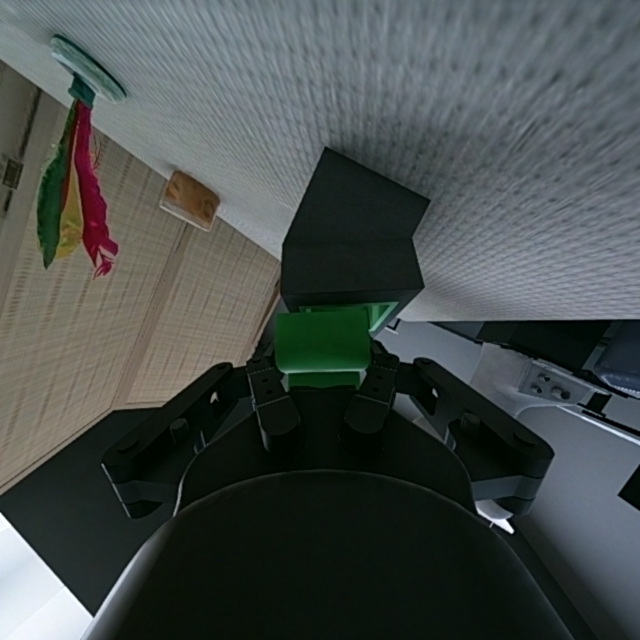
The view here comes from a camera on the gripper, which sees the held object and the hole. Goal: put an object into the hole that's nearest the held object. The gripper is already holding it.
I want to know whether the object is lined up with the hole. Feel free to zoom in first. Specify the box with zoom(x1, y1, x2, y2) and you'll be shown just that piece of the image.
zoom(180, 210, 480, 510)
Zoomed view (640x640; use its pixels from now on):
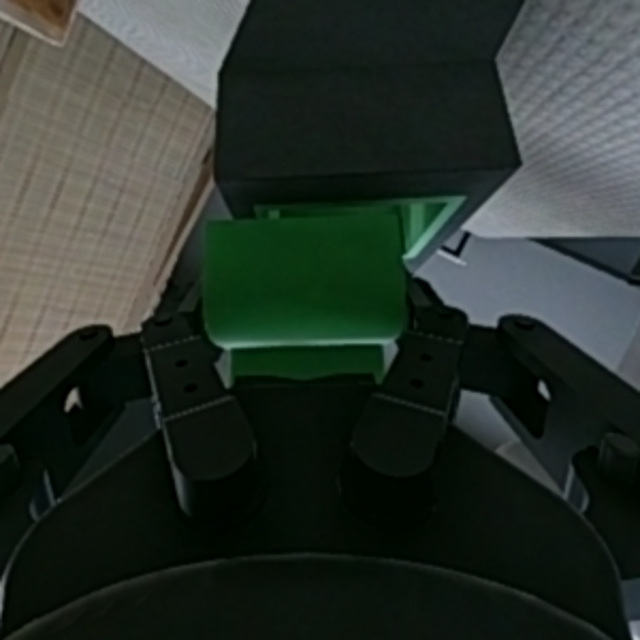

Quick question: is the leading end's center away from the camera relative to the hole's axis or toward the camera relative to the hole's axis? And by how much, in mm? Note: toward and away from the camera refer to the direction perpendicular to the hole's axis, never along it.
Can't tell exactly from this view: somewhere between 19.0 mm toward and 7.0 mm toward. A closer look or another angle would help.

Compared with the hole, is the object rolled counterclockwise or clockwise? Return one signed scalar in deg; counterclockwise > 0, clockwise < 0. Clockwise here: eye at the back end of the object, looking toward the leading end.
0

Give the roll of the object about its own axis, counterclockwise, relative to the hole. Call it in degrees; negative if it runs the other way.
0

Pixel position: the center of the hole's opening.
(349, 236)

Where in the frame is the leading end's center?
(302, 248)

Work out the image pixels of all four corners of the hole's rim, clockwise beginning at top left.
(266, 210), (449, 202), (407, 255), (279, 260)

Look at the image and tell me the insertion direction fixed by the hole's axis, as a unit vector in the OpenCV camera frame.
[-0.04, -0.94, 0.34]

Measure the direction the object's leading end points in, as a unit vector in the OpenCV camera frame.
[-0.02, -0.94, 0.35]

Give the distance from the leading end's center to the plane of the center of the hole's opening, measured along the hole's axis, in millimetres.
8.2 mm

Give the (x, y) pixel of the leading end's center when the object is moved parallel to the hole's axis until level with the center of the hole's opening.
(301, 228)
